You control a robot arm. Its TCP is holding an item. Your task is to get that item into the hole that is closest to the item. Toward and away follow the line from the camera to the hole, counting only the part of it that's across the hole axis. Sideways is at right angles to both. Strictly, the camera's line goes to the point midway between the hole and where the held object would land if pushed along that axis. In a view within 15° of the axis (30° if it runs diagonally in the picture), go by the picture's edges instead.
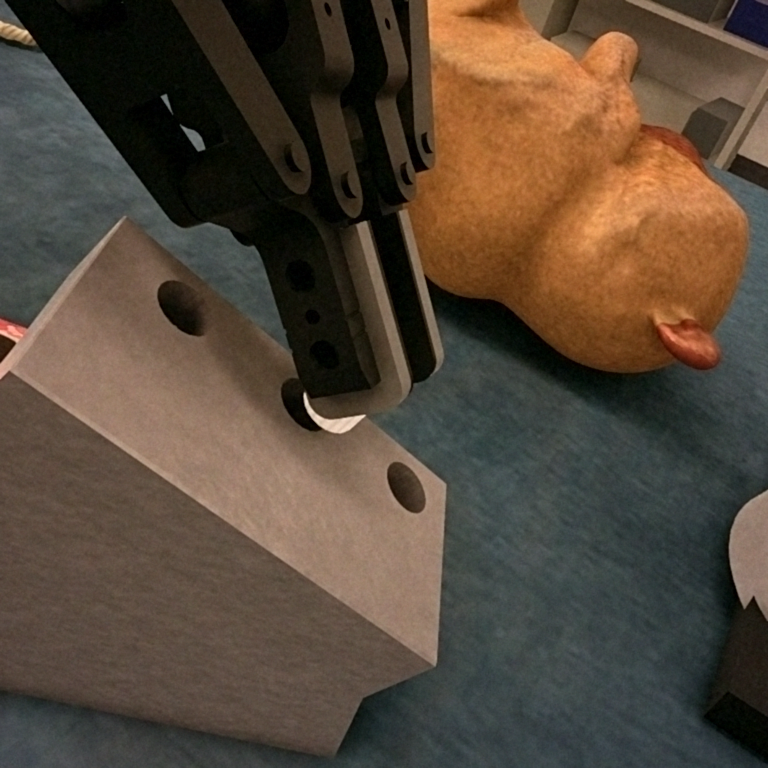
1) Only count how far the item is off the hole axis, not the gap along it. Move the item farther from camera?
Yes
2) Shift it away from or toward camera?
Away
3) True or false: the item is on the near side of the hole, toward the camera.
True
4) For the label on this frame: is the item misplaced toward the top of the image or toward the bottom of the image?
Bottom
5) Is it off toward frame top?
No
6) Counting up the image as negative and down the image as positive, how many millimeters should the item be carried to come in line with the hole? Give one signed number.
-4.1 mm
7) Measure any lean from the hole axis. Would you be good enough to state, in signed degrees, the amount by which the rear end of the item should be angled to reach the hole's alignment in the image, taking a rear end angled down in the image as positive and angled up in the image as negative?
+7°
